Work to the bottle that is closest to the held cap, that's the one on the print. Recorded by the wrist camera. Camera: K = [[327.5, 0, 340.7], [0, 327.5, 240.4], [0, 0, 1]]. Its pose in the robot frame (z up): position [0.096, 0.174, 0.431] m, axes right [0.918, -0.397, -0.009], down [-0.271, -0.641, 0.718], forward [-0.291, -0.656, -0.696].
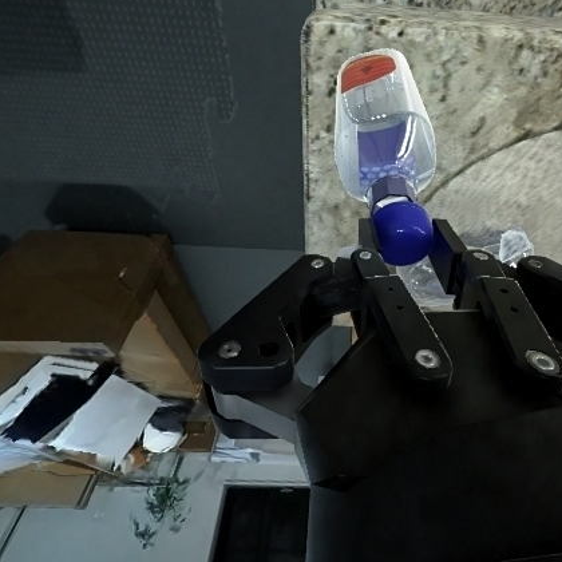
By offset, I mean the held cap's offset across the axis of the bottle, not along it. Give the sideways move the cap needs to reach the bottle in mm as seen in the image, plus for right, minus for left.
-1.9 mm
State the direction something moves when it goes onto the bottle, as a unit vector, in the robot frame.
[0.00, 0.00, -1.00]
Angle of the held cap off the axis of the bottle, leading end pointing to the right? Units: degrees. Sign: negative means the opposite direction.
-1
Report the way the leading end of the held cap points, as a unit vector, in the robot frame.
[-0.01, 0.01, -1.00]
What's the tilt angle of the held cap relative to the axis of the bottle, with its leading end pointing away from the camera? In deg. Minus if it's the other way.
0
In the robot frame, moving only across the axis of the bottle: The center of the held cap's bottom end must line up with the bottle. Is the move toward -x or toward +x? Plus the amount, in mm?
1.9 mm -x
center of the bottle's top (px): [393, 212]
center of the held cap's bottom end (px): [398, 222]
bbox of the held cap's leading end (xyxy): [369, 199, 428, 242]
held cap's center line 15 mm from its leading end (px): [402, 242]
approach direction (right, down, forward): [0.01, -0.72, 0.70]
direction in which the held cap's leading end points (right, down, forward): [-0.01, -0.72, 0.70]
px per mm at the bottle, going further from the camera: 1.4
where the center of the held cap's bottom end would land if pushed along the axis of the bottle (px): [397, 211]
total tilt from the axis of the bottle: 1°
